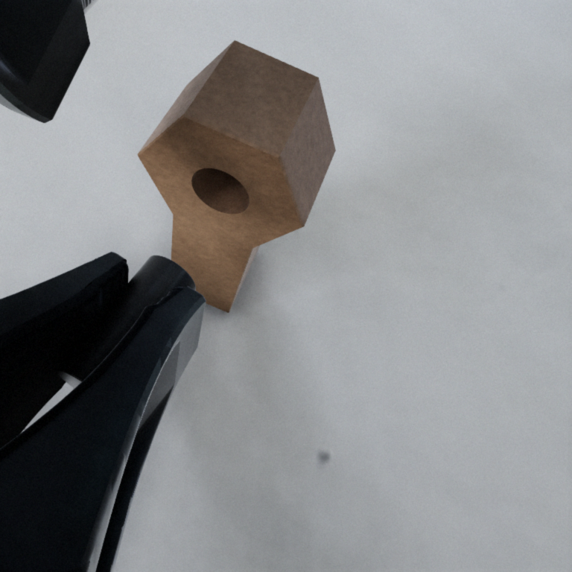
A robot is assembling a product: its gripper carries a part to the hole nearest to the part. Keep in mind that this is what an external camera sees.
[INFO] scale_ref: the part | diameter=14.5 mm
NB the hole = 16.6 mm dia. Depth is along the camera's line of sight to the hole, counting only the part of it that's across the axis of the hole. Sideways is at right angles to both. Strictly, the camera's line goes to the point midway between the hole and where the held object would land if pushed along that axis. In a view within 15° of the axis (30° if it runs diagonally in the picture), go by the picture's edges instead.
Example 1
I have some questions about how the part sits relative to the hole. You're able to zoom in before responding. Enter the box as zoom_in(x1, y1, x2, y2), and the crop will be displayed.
zoom_in(60, 120, 320, 380)
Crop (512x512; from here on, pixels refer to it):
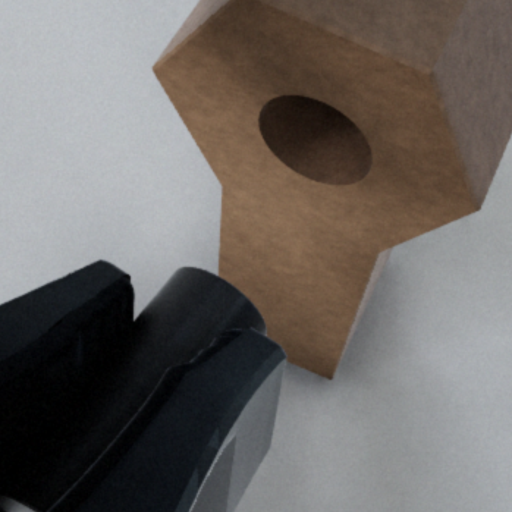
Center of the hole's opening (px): (315, 142)
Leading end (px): (220, 304)
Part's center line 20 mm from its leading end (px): (127, 423)
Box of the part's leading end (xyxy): [174, 265, 268, 341]
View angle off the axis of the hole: 53 degrees
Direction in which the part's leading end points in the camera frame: [0.46, -0.74, 0.50]
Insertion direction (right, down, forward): [0.32, -0.79, 0.52]
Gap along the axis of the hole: 24 mm
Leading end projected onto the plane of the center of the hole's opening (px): (293, 174)
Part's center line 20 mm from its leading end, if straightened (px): (149, 432)

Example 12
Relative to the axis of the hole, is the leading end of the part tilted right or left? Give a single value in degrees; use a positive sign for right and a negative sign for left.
8

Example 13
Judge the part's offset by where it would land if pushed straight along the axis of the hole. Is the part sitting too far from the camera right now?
Yes
